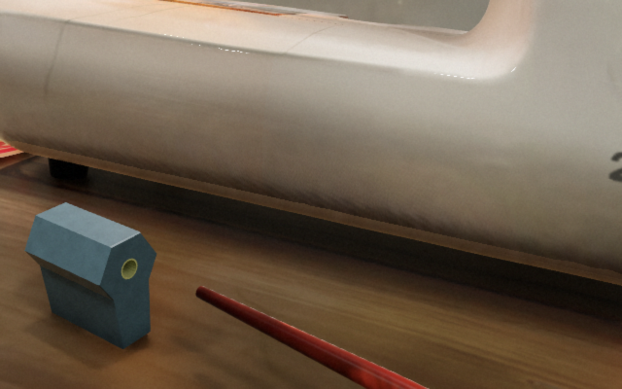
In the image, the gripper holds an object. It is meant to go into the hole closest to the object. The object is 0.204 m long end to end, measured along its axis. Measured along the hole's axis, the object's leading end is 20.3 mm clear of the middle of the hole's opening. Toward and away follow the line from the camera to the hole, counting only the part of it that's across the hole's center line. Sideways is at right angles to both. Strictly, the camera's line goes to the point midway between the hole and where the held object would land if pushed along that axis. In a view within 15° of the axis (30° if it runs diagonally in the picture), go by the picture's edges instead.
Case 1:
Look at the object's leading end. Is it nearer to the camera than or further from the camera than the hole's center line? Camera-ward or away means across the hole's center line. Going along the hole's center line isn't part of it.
further

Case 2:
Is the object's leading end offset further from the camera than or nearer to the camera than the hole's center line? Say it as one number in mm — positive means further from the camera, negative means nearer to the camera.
7

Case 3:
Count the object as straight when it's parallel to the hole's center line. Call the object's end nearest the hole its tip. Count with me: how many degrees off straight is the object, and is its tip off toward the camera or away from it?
3 degrees, away from the camera.

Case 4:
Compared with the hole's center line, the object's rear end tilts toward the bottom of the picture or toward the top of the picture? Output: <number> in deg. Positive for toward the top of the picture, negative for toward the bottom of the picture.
-3

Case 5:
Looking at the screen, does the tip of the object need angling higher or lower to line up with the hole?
Lower

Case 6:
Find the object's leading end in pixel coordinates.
[198, 290]

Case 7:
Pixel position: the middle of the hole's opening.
[129, 268]

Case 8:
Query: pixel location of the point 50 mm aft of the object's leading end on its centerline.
[342, 363]

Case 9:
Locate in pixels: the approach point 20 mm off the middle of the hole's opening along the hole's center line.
[180, 291]

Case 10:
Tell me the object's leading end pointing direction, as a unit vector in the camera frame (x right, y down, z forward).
[-0.78, -0.28, 0.56]

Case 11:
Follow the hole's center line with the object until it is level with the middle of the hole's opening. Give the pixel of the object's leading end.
[146, 268]

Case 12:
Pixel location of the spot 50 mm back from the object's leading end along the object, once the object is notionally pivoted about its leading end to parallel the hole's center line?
[350, 356]

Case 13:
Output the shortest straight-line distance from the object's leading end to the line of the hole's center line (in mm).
7 mm
